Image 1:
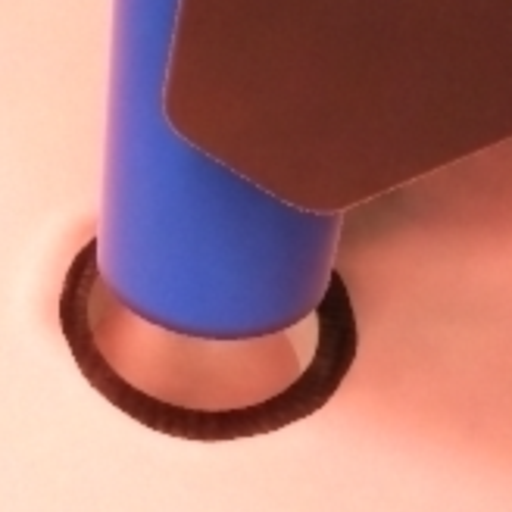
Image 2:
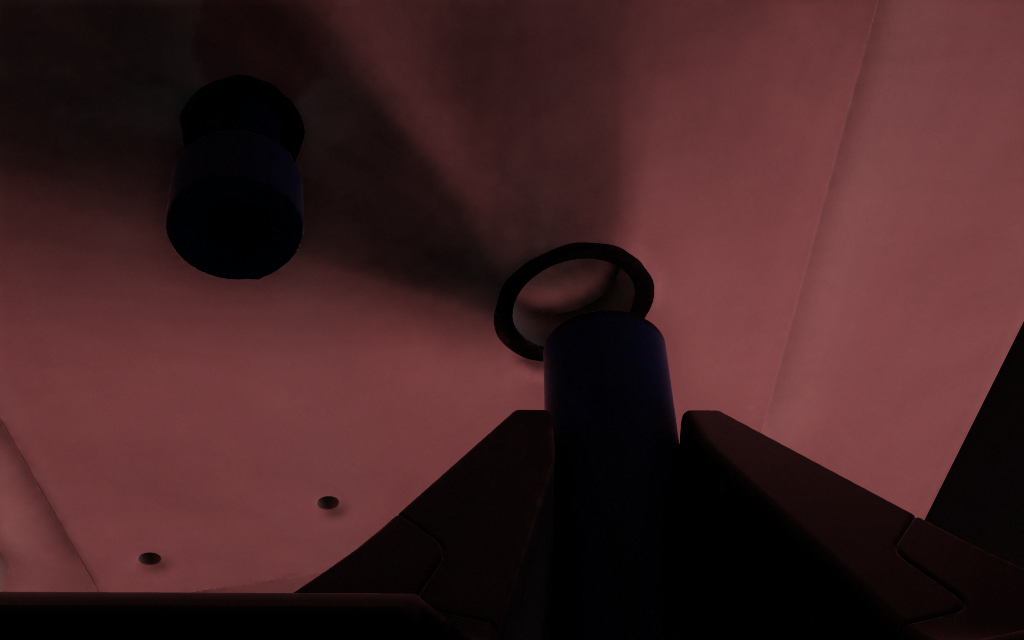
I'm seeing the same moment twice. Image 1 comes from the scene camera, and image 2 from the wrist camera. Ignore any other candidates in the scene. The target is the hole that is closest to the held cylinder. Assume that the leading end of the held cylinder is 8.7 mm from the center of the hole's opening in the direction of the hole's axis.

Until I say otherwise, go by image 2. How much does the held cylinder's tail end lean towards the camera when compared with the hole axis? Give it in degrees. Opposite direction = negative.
0
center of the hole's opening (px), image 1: [202, 312]
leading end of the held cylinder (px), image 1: [210, 263]
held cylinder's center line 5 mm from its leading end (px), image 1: [218, 209]
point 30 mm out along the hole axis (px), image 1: [257, 18]
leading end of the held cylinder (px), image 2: [604, 349]
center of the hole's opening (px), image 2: [574, 307]
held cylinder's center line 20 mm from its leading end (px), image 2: [614, 479]
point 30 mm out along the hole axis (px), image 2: [631, 484]
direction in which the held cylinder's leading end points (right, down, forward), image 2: [0.01, -0.73, 0.69]
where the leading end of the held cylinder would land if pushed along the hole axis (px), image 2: [588, 304]
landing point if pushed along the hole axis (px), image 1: [197, 333]

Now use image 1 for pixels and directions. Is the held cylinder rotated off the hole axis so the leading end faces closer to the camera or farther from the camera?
closer

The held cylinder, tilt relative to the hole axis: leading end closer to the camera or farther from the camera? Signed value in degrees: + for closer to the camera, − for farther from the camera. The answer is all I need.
10
